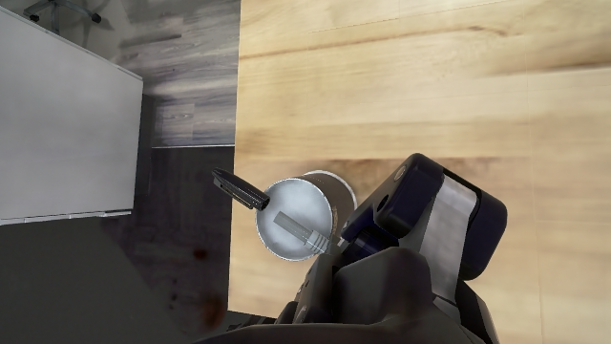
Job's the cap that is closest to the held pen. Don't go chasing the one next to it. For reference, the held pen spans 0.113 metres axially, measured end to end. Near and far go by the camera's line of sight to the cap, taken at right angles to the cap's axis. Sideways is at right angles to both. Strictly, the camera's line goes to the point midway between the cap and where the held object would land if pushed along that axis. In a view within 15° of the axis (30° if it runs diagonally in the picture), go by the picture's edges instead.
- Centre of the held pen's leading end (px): (276, 216)
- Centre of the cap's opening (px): (265, 204)
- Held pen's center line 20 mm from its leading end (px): (300, 232)
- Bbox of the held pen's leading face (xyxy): [273, 210, 280, 221]
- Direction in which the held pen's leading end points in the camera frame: [-0.84, -0.54, 0.09]
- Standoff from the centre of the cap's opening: 13.8 mm
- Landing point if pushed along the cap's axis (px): (261, 205)
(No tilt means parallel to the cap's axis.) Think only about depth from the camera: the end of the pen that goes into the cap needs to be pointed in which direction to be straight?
Away from the camera
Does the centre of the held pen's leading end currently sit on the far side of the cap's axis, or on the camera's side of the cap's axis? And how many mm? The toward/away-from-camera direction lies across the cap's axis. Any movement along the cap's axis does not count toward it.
Unclear from this view: somewhere between 14.0 mm to the camera's side and 3.0 mm to the camera's side. A closer look or another angle would help.
